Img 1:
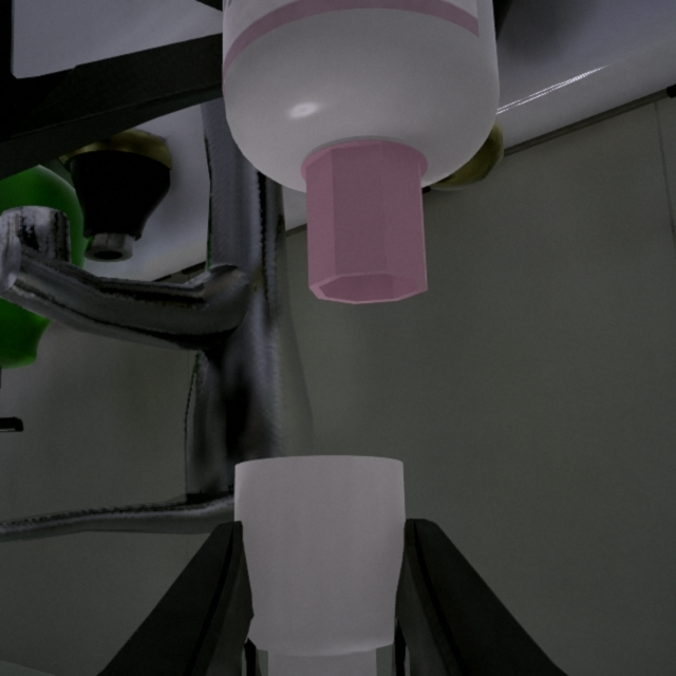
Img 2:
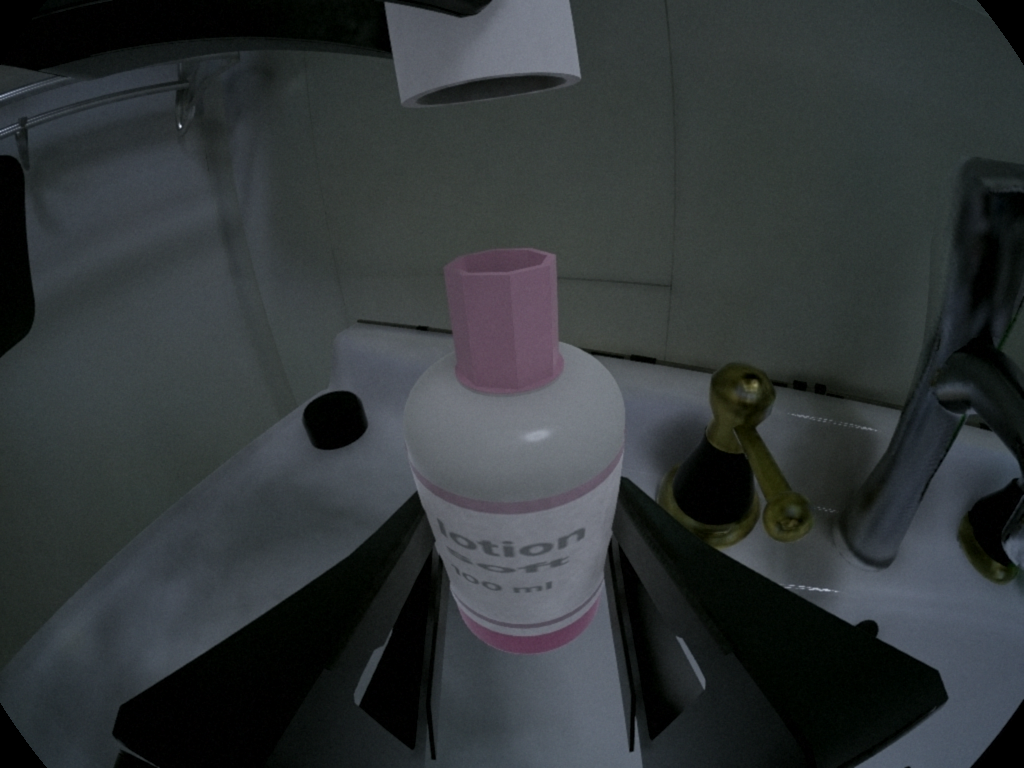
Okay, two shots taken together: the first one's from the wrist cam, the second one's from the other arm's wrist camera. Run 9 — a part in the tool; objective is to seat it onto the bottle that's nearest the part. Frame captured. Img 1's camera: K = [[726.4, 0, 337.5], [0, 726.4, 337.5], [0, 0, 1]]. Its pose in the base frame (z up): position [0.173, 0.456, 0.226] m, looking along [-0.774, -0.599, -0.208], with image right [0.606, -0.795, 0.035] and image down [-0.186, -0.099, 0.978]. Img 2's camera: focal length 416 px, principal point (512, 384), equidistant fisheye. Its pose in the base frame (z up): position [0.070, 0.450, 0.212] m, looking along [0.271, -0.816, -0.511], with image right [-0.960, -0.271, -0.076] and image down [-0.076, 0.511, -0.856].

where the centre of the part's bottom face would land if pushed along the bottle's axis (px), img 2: (506, 273)
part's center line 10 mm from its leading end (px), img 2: (480, 23)
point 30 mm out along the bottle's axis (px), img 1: (378, 490)
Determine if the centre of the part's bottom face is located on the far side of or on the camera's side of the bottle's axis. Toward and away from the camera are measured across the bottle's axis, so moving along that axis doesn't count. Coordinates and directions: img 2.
camera's side
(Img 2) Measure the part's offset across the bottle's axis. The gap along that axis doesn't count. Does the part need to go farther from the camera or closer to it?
Farther from the camera, by 8.5 mm.
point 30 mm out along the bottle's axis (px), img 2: (483, 77)
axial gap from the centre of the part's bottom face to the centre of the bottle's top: 26.3 mm
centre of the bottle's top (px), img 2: (499, 259)
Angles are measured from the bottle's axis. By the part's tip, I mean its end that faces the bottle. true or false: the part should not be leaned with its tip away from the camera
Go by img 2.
true
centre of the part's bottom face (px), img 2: (491, 90)
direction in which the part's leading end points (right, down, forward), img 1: [-0.02, -0.96, 0.28]
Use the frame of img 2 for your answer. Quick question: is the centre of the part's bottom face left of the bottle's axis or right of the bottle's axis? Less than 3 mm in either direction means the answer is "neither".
neither
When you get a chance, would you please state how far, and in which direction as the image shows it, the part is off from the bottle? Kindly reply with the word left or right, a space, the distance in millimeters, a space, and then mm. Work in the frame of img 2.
right 0.9 mm
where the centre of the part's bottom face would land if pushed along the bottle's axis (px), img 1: (314, 287)
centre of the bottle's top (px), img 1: (369, 288)
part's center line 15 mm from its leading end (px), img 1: (321, 577)
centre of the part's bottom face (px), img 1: (319, 465)
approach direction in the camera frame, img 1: [-0.04, -0.98, 0.21]
